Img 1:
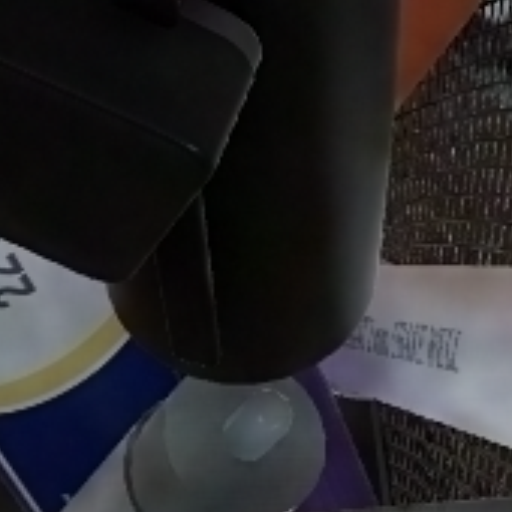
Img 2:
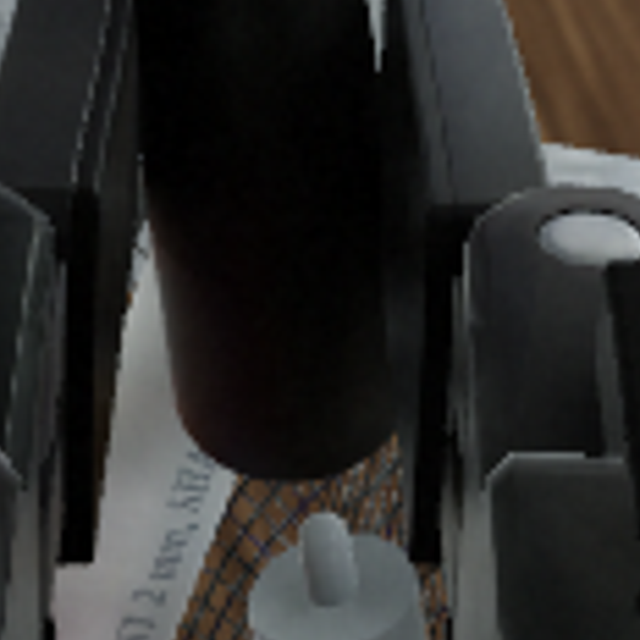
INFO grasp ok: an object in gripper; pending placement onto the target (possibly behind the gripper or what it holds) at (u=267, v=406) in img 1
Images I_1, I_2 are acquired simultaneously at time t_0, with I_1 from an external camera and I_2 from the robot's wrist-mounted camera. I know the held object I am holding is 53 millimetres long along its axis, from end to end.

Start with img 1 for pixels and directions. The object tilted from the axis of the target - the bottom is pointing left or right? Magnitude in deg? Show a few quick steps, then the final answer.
Bottom at (241, 261)
20 mm back along its center line: (240, 93)
If it were straight, that would be at (241, 86)
The difference has a component of 0.3 px left
At about 17.47 px/mm, that's 0.3 / 17.47 = 0.0 mm
Its upper end leans asin(0.0 / 20) = 0° that way
So: 0°
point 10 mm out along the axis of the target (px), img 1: (269, 349)
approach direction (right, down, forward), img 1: [-0.05, 0.56, 0.83]
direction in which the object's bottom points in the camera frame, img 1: [-0.05, 0.54, 0.84]
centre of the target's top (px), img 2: (321, 525)
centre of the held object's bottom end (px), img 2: (296, 376)
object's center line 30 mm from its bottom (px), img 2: (259, 95)
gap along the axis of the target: 22.2 mm
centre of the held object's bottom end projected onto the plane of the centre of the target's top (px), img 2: (324, 548)
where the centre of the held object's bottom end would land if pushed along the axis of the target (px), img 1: (242, 400)

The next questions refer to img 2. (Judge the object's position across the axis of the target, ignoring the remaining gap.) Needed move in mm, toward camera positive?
-2.1 mm

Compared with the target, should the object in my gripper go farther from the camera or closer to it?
It should go farther from the camera.
